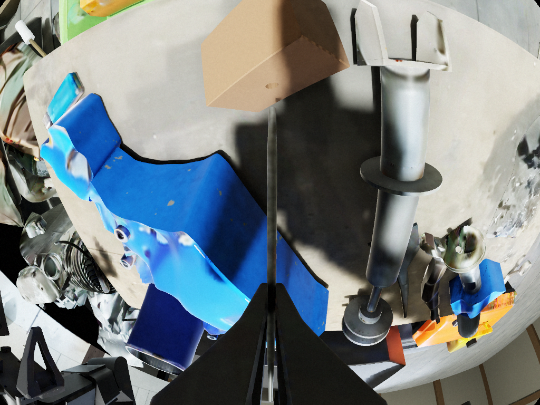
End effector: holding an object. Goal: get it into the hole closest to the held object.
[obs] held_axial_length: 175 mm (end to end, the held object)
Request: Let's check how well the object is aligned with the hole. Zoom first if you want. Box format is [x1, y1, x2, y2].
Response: [230, 60, 350, 180]
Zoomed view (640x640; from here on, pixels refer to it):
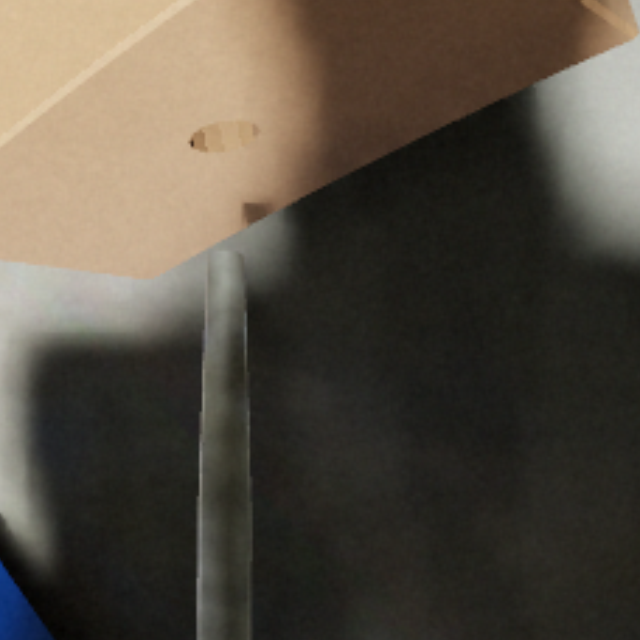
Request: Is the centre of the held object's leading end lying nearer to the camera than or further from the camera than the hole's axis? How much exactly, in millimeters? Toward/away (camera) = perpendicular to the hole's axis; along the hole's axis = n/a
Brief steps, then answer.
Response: Leading end at (225, 255), hole at (224, 136)
Gap along the axis ≈ 11.2 mm
Pushed straight in, it lands at (202, 138)
Its miss has a component of 2.7 px nearer to the camera
Scale that way ≈ 5.14 px/mm
Offset = 2.7 / 5.14 = 0.5 mm
=> Nearer, 0.5 mm
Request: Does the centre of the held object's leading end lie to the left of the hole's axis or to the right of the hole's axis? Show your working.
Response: Leading end at (225, 255), hole at (224, 136)
Gap along the axis ≈ 11.2 mm
Pushed straight in, it lands at (202, 138)
Its miss has a component of 21.8 px to the left
Scale that way ≈ 11.86 px/mm
Offset = 21.8 / 11.86 = 1.8 mm
=> Left
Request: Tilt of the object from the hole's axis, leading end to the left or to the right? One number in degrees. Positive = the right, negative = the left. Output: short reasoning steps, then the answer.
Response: Leading end at (225, 255)
20 mm back along its center line: (224, 494)
If it were straight, that would be at (269, 488)
The difference has a component of 45.4 px to the left
At about 12.57 px/mm, that's 45.4 / 12.57 = 3.6 mm
Its rear end leans asin(3.6 / 20) = 10° that way, so its leading end points to the right
=> 10
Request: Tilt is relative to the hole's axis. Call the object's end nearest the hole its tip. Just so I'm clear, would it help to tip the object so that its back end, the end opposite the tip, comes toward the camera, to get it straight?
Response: Yes
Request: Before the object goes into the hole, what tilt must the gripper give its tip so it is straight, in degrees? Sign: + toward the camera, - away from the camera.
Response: -4°
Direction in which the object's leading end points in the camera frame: [0.00, -0.99, -0.11]
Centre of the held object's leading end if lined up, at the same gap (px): (248, 253)
